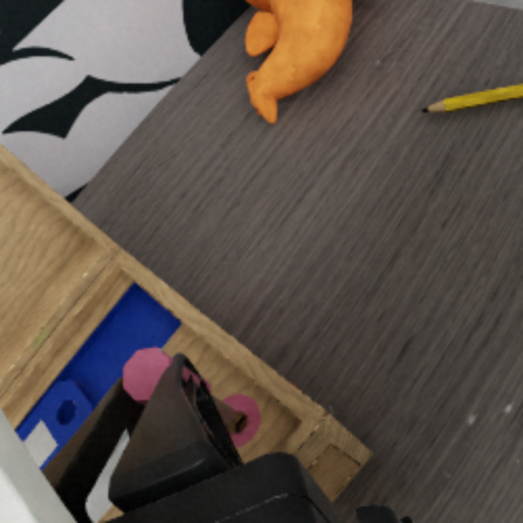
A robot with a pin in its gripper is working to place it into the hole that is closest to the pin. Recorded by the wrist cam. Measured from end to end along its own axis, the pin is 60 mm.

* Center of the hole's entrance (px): (234, 420)
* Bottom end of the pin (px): (228, 416)
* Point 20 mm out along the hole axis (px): (210, 406)
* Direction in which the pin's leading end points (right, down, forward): [0.40, 0.40, 0.82]
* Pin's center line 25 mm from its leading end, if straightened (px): (194, 396)
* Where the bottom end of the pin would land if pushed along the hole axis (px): (240, 423)
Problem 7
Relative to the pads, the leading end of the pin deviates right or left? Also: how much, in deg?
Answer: 0°
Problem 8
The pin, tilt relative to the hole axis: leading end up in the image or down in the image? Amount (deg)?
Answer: Up, 1°
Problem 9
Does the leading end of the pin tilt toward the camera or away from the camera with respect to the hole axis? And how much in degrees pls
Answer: Away, 6°
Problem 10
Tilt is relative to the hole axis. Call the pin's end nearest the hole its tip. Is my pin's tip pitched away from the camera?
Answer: Yes.
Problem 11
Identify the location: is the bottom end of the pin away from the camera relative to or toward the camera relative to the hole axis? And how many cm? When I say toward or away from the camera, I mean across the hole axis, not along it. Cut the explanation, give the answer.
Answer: Toward, 0.3 cm
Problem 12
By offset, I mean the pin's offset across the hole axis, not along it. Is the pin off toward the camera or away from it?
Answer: toward
